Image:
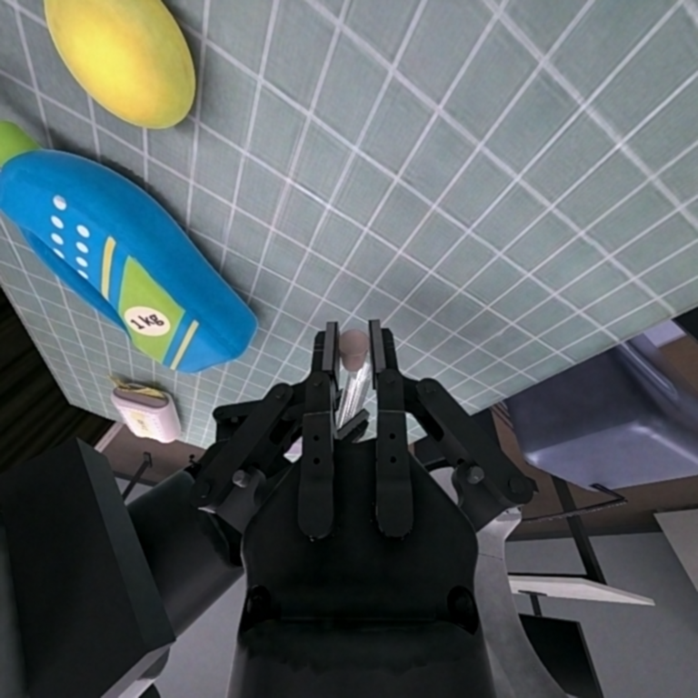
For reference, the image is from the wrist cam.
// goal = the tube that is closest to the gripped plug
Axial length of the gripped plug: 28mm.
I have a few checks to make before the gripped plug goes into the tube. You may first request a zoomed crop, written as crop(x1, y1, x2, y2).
crop(310, 310, 410, 410)
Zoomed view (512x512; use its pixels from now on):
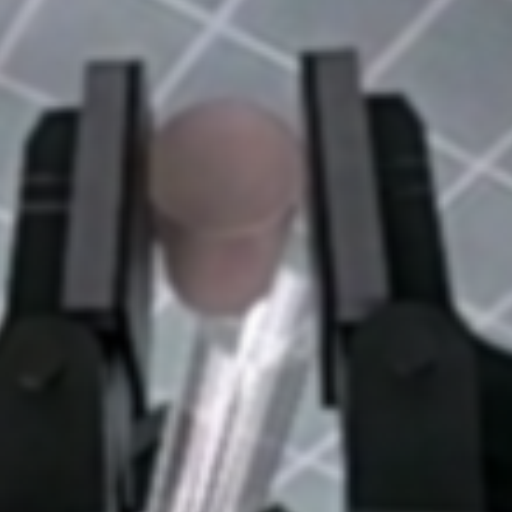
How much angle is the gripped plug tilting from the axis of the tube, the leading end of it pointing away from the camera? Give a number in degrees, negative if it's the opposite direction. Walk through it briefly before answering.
Leading end at (221, 269)
20 mm back along its center line: (223, 195)
If it were straight, that would be at (243, 171)
The difference has a component of 25.5 px closer to the camera
At about 5.74 px/mm, that's 25.5 / 5.74 = 4.4 mm
Its tail end leans asin(4.4 / 20) = 13° that way, so its leading end points farther from the camera
Final answer: 13
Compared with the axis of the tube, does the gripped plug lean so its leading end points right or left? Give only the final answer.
Right
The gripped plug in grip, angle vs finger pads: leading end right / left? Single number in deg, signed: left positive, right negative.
4
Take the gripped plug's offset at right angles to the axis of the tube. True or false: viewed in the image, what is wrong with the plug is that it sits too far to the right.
False
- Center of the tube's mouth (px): (259, 309)
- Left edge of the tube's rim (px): (201, 294)
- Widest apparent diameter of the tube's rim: 120 px
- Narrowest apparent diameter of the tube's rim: 93 px
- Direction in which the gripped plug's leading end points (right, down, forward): [0.00, 0.51, 0.86]
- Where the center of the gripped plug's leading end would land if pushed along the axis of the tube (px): (215, 294)
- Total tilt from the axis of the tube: 14 degrees
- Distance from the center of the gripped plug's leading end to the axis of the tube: 6.6 mm
